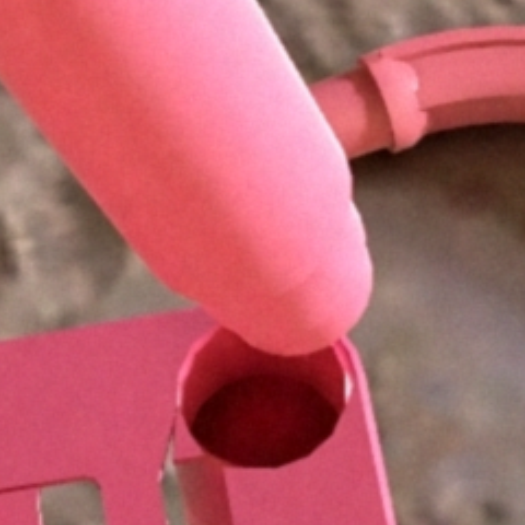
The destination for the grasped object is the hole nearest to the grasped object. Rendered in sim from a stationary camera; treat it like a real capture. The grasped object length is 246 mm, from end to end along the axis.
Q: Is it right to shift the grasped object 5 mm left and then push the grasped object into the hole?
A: No. Tilt the grasped object's back end 13 degrees right, pivoting on its bottom. Then make that move, and slide it straight in.
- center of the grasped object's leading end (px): (296,283)
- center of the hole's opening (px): (261,390)
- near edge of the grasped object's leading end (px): (301,355)
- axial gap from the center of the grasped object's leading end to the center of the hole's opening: 34 mm
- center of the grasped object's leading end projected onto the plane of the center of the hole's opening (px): (302,388)
